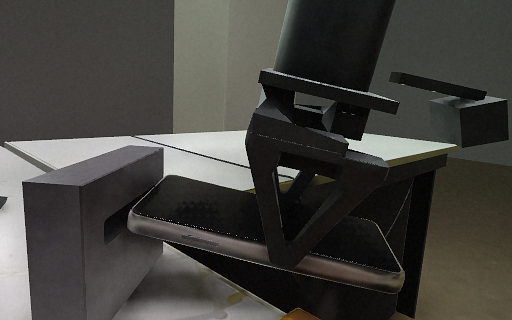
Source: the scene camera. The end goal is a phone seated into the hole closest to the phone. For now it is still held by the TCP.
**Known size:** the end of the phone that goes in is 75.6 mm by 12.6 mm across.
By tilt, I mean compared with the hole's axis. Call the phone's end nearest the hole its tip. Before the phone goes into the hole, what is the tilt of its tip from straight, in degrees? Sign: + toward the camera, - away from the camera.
+4.4°
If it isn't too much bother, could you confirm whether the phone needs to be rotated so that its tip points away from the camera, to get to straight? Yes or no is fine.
Yes
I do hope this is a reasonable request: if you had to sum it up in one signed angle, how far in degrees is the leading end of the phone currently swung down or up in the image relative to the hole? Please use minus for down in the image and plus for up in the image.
+8.7°
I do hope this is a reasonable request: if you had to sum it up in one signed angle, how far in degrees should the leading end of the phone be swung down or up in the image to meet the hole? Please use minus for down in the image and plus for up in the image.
-8.7°
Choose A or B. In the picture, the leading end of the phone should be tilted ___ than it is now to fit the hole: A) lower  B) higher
A
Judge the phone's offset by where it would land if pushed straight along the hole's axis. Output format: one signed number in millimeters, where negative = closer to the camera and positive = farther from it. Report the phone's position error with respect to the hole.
18
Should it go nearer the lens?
Yes
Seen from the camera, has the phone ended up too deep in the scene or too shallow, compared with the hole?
Too deep
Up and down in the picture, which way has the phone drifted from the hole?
Up
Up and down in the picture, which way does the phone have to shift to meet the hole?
Down
